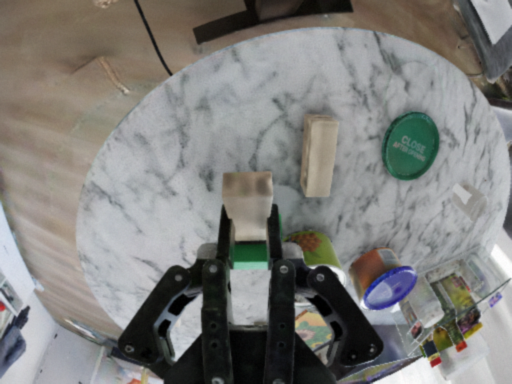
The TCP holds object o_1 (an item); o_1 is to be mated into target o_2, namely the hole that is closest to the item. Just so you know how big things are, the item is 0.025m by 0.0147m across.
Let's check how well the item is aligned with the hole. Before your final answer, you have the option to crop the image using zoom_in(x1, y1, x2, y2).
zoom_in(210, 160, 310, 260)
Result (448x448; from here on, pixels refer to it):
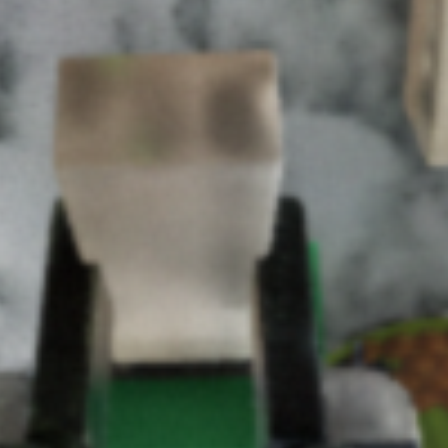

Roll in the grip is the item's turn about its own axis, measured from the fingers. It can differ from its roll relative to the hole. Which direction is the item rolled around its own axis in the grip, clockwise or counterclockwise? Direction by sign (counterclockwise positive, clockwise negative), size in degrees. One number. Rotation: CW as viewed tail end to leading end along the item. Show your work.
Across its leading end, its midline runs from (112, 324) to (252, 320)
Square in the fingers, that would run from (112, 323) to (252, 322)
So it's rolled about 1° counterclockwise
Final answer: 1

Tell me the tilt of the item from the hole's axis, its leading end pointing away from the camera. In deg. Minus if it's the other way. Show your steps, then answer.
Leading end at (182, 322)
50 mm back along its center line: (173, 204)
If it were straight, that would be at (173, 220)
The difference has a component of 16.5 px away from the camera
At about 7.01 px/mm, that's 16.5 / 7.01 = 2.4 mm
Its tail end leans asin(2.4 / 50) = 3° that way, so its leading end points towards the camera
Final answer: -3

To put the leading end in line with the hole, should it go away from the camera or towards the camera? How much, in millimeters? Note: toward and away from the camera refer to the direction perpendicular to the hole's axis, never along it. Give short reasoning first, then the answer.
Leading end at (182, 322), hole at (195, 322)
Gap along the axis ≈ 0.9 mm
Pushed straight in, it lands at (182, 324)
Its miss has a component of 1.0 px towards the camera
Scale that way ≈ 5.35 px/mm
Offset = 1.0 / 5.35 = 0.2 mm
Final answer: away, 0.2 mm
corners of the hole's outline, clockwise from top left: (118, 278), (269, 275), (273, 367), (117, 370)
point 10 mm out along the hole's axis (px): (194, 306)
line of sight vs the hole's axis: 16°
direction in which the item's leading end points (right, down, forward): [0.00, 0.48, 0.88]
